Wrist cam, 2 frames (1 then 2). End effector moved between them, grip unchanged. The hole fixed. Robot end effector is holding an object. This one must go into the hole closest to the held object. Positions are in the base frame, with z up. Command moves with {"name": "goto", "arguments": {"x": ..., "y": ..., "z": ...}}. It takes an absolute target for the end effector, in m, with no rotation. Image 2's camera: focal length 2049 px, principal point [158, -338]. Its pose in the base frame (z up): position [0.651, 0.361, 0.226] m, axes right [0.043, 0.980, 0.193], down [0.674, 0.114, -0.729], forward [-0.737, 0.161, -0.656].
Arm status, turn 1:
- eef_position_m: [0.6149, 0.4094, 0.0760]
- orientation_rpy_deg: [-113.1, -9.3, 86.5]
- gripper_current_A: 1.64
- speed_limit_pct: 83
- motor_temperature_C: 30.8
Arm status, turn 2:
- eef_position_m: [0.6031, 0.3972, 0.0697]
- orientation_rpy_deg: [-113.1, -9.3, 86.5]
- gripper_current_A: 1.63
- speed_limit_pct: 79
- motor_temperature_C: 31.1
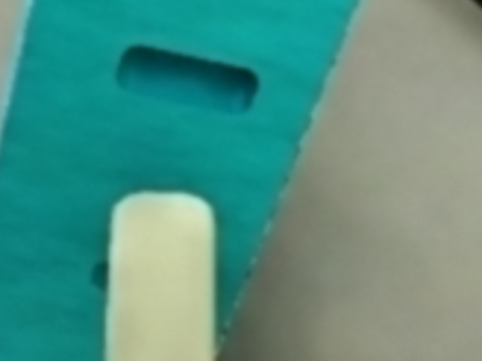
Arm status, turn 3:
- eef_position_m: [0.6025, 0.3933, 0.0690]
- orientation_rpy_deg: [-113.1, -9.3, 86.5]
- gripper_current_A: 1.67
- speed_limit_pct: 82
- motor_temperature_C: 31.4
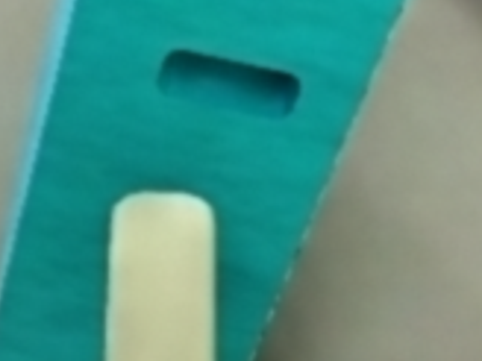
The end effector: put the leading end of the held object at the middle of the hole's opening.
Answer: {"name": "goto", "arguments": {"x": 0.5905, "y": 0.3998, "z": 0.0707}}
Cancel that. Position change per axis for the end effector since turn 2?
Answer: [-0.0006, -0.0039, -0.0007]
